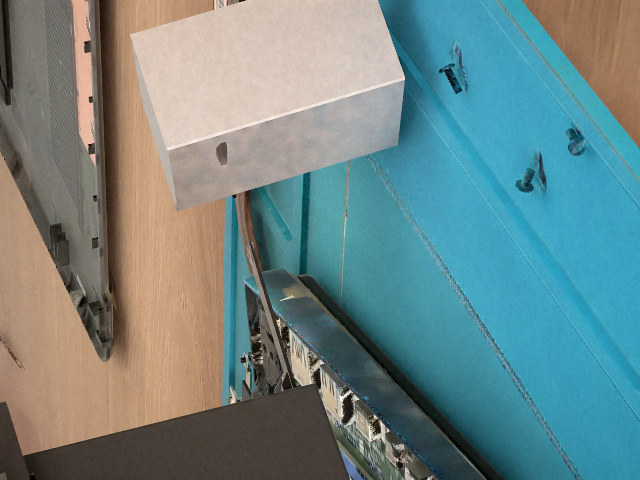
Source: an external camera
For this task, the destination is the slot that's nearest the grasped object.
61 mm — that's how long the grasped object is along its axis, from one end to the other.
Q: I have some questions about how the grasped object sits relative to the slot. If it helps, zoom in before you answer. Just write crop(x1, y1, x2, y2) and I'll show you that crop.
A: crop(80, 110, 450, 480)
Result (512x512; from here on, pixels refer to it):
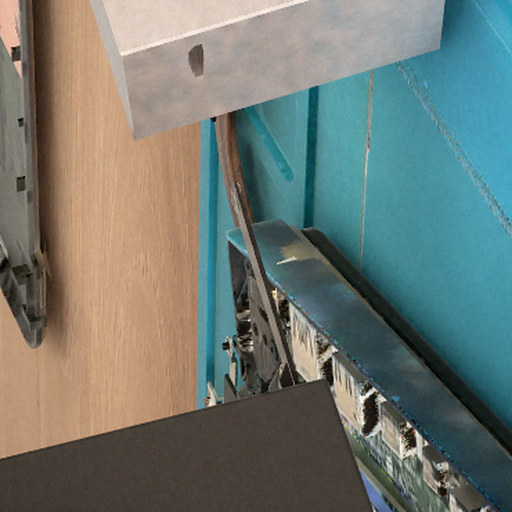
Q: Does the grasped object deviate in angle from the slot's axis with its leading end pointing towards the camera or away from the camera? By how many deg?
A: 4.8° away
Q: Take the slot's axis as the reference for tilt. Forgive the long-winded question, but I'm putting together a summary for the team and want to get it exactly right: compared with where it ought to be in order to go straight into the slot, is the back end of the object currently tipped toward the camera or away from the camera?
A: Toward
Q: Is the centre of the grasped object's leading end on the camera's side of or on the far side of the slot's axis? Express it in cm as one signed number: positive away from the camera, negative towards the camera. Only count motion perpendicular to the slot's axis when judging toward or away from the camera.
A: -0.2
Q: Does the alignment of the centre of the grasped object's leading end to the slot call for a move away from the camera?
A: Yes
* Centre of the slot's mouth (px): [196, 61]
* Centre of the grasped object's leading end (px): [235, 194]
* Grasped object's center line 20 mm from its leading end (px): [267, 303]
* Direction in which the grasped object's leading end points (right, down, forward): [-0.27, -0.89, 0.36]
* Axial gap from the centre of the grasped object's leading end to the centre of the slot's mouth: 2.5 cm
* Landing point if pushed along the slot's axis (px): [191, 59]
